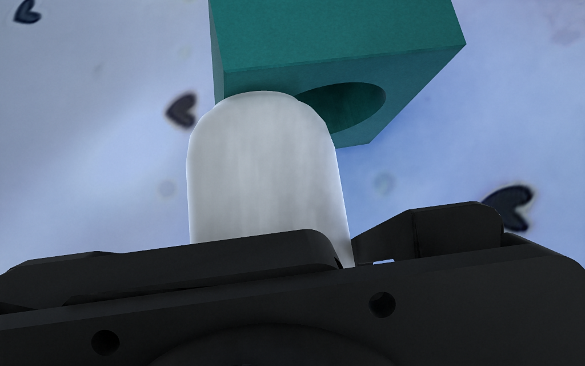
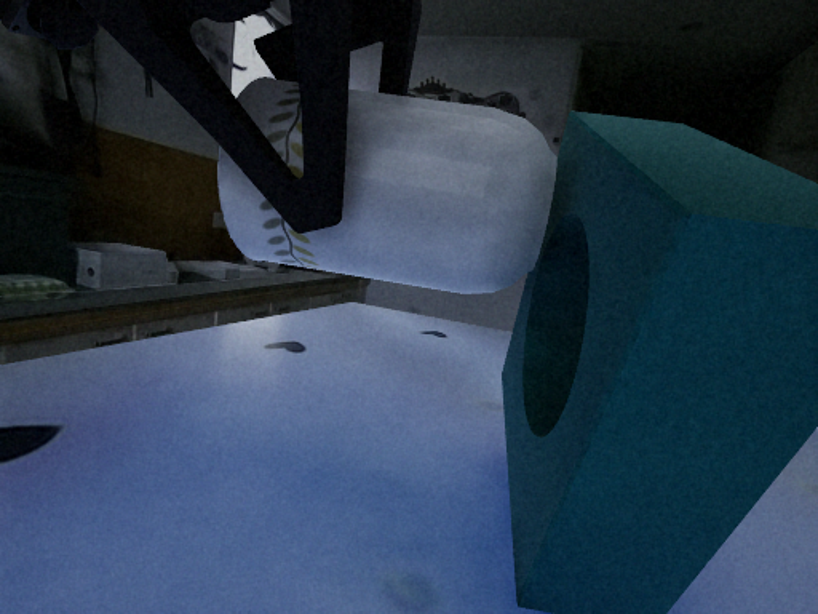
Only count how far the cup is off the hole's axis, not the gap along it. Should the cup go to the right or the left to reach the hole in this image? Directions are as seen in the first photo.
The right

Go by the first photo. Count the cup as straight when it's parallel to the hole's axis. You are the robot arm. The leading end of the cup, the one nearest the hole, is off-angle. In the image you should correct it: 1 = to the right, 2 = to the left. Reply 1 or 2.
2

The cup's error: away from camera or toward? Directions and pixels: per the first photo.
Toward the camera.

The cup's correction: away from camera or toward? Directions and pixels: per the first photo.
Away from the camera.
